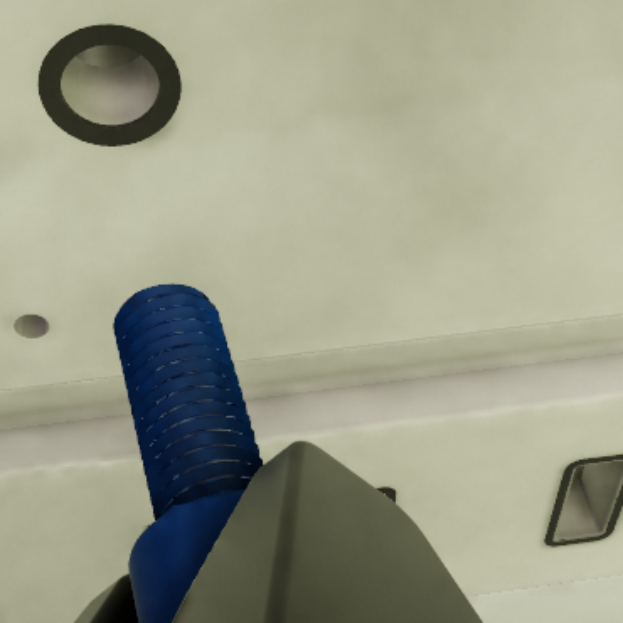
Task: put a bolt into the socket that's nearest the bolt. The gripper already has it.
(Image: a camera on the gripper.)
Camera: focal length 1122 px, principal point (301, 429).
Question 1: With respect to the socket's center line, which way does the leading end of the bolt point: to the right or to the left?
left
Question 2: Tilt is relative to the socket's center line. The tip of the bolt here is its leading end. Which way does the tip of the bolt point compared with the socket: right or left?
Left
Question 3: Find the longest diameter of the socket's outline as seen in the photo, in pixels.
99
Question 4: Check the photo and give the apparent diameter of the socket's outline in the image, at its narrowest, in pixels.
83
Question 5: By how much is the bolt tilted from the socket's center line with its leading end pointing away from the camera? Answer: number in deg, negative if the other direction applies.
-1.5
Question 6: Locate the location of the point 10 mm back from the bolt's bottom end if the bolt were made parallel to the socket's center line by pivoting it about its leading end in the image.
(176, 422)
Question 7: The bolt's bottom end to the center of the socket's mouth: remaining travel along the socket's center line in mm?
28 mm
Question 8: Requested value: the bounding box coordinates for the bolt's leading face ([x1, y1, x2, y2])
[113, 282, 217, 357]
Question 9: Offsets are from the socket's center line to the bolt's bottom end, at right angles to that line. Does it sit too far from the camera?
Yes.
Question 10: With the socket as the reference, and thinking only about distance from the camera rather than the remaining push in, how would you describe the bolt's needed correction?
Closer to the camera
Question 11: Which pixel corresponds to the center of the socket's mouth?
(110, 88)
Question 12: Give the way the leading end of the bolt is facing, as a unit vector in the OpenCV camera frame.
[-0.25, -0.78, 0.57]
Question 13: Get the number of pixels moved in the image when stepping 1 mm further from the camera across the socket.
9.6
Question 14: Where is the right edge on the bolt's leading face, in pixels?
(218, 312)
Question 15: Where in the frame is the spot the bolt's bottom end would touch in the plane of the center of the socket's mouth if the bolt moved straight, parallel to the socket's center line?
(143, 102)
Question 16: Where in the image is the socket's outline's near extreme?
(106, 44)
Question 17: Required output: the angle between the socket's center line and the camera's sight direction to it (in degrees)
34.4
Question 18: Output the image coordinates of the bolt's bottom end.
(166, 321)
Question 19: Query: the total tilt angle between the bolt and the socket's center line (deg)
6.5
